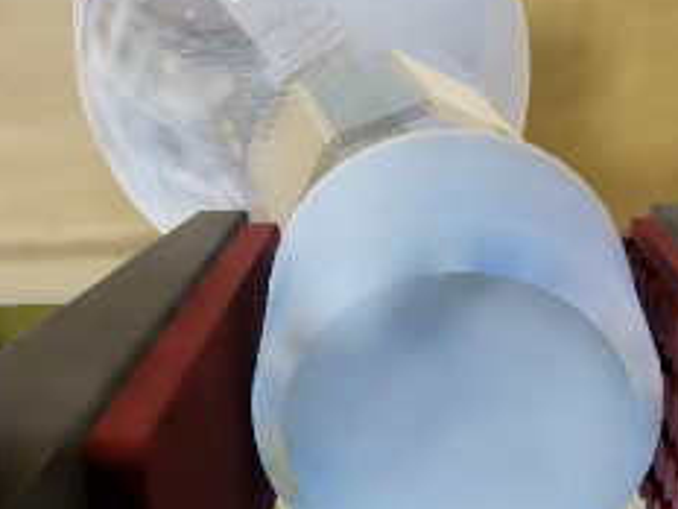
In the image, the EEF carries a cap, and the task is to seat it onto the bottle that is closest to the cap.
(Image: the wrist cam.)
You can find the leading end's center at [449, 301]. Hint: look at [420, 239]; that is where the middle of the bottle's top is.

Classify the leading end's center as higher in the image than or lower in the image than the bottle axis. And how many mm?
lower, 1.8 mm

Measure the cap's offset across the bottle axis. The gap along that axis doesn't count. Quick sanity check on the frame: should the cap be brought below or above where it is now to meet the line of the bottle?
Above

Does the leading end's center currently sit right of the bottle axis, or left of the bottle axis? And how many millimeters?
right, 0.1 mm

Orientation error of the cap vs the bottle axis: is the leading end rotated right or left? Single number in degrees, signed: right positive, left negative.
+13

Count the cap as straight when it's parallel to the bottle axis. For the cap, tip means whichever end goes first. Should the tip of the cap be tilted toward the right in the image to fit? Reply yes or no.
no

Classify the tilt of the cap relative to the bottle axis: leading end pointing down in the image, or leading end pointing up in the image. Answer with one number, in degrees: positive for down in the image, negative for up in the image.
-1

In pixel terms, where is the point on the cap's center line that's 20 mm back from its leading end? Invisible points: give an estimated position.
[458, 418]

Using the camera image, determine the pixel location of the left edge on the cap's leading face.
[271, 302]

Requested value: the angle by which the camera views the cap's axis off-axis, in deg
26°

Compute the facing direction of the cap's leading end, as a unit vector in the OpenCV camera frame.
[-0.02, -0.58, 0.81]

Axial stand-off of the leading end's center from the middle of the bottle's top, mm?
10.2 mm

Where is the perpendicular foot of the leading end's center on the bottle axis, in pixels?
[448, 282]

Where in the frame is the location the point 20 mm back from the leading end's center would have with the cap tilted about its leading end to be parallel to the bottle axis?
[517, 411]

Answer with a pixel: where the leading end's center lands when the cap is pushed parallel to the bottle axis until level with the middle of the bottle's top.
[422, 256]

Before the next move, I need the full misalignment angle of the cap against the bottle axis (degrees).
13°
